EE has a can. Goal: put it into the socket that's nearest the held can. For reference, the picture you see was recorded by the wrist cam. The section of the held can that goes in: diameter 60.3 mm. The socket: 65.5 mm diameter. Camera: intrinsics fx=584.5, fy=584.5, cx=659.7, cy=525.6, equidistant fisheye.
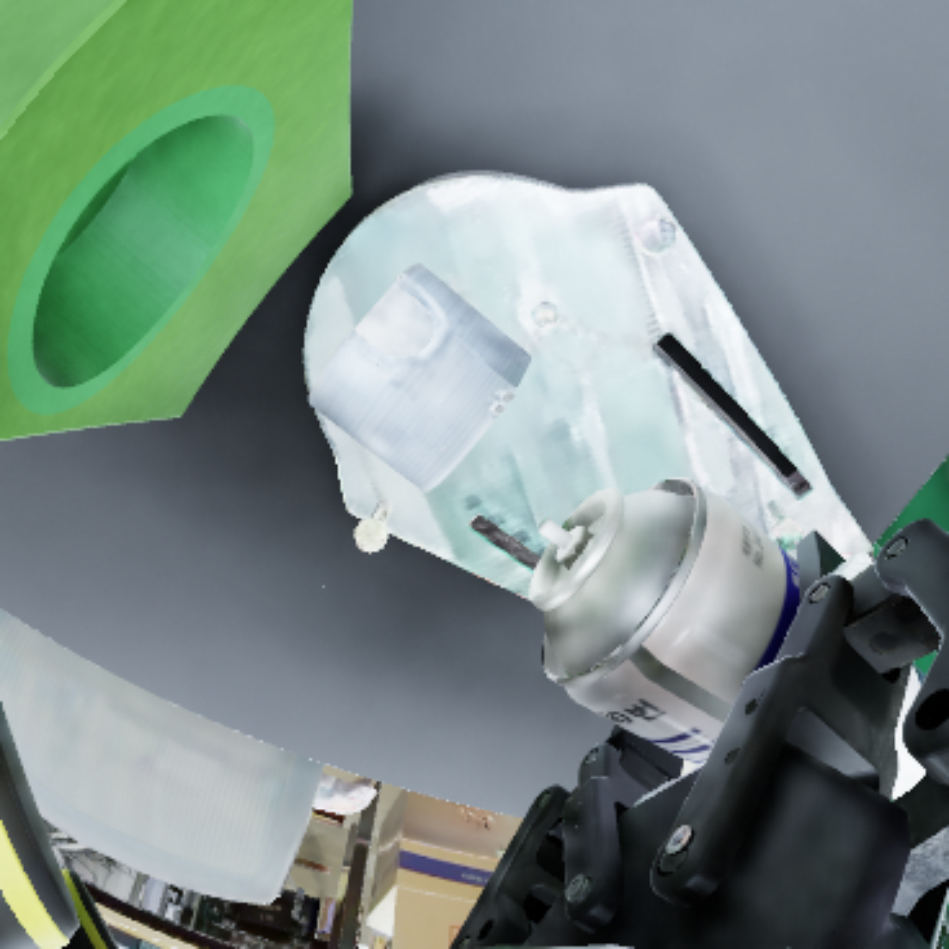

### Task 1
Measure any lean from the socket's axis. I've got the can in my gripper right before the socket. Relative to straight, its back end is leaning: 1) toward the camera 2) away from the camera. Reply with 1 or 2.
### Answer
1

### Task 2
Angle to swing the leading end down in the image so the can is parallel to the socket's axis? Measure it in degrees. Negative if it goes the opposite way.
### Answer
-0.5

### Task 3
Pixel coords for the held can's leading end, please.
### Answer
(541, 523)

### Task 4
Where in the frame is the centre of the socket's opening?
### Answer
(147, 254)

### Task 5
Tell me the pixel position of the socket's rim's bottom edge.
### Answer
(61, 388)

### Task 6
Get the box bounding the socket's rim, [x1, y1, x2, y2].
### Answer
[32, 114, 253, 388]

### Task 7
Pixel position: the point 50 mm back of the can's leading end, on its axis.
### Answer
(700, 634)

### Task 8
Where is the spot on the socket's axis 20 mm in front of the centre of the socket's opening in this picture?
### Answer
(208, 306)

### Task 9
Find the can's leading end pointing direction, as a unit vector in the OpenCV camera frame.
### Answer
[-0.74, -0.57, -0.36]

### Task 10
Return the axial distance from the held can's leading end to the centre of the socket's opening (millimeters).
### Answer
107.6 mm

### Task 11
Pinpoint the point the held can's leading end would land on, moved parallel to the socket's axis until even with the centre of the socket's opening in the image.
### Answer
(166, 226)
